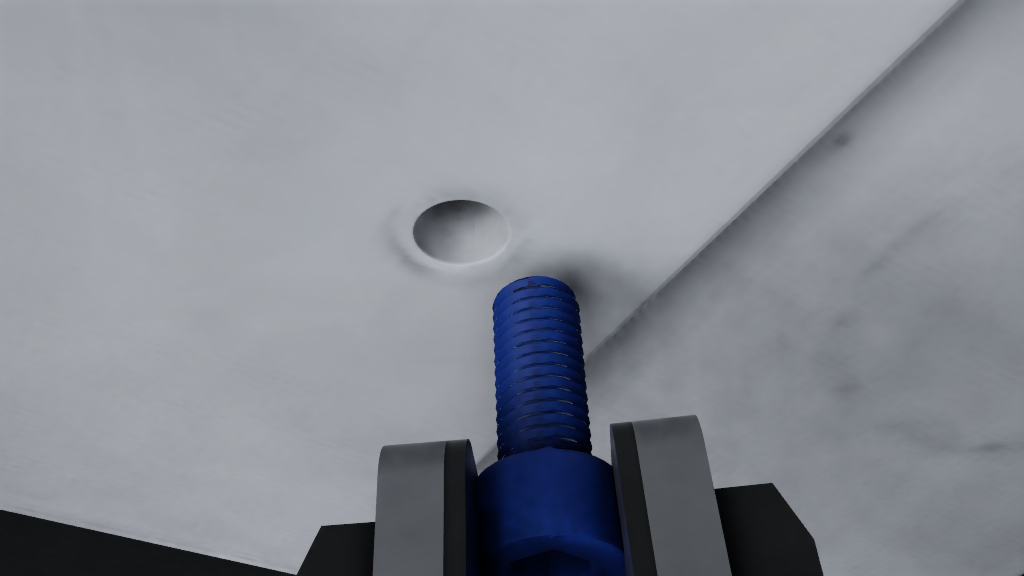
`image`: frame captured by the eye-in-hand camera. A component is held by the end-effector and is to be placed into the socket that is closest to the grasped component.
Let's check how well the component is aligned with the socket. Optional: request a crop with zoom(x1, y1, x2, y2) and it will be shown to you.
zoom(390, 56, 910, 576)
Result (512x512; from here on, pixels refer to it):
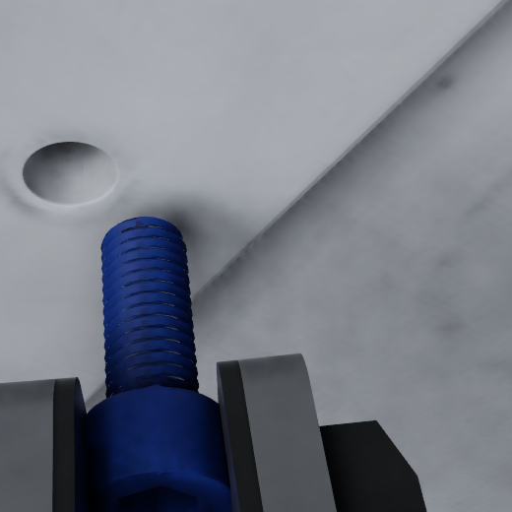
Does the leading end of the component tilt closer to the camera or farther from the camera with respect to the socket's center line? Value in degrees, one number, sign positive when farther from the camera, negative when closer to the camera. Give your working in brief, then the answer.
If it were straight, the component would be seen about 51° from end-on
It's seen about 51° from end-on
Its tail end leans 51 - 51 = 0°
=> 0
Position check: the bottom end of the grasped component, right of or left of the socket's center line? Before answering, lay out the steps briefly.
Leading end at [143, 244], socket at [70, 175]
Gap along the axis ≈ 5.4 mm
Pushed straight in, it lands at [141, 202]
Its miss has a component of 70.6 px right
Scale that way ≈ 10.17 px/mm
Offset = 70.6 / 10.17 = 6.9 mm
=> Right
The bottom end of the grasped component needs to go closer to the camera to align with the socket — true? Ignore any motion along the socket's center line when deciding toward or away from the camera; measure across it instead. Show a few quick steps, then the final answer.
Leading end at [143, 244], socket at [70, 175]
Gap along the axis ≈ 5.4 mm
Pushed straight in, it lands at [141, 202]
Its miss has a component of 28.0 px farther from the camera
Scale that way ≈ 6.74 px/mm
Offset = 28.0 / 6.74 = 4.2 mm
=> Yes
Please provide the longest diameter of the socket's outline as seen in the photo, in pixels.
93
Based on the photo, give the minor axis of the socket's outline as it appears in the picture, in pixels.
62
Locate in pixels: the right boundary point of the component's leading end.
[185, 243]
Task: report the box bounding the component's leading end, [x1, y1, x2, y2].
[101, 216, 185, 270]
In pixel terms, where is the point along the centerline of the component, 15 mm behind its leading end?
[151, 375]
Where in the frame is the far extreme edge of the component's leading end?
[142, 270]
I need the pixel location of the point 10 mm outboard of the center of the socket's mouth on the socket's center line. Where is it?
[69, 256]
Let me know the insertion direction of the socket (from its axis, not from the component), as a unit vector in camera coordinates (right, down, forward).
[-0.02, -0.77, 0.64]
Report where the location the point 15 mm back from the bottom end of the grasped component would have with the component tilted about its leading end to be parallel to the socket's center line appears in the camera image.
[149, 376]
